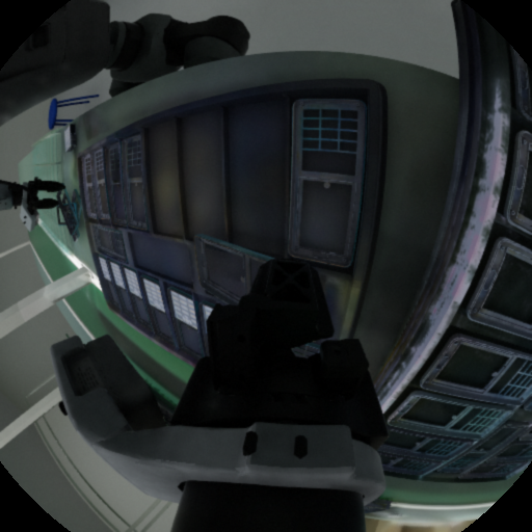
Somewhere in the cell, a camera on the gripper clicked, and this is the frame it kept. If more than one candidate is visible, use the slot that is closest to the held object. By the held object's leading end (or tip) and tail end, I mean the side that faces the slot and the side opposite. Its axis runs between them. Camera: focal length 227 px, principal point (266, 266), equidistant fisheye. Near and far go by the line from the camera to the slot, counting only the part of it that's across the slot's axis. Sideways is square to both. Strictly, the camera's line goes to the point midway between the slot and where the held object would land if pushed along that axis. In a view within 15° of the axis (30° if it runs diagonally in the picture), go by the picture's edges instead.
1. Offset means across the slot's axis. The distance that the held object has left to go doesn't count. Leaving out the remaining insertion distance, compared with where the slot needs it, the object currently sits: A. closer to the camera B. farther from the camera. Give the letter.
A
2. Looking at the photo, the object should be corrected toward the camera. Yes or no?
No
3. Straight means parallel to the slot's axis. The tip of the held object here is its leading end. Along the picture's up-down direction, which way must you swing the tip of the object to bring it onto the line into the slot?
Upward
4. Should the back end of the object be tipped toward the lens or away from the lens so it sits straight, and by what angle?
Toward the lens, 12°
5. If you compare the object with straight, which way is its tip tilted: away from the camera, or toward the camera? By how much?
Toward the camera, 12 degrees
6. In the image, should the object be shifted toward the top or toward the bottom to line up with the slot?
Toward the bottom
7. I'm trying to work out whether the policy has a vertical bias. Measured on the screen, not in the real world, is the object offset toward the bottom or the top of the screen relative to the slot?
Top
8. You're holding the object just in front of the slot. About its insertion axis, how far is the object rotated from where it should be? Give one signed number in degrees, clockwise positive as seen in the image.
-2°
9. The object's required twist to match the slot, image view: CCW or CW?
CW
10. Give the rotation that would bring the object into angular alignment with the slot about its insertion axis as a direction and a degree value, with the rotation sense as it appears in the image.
clockwise 2 deg
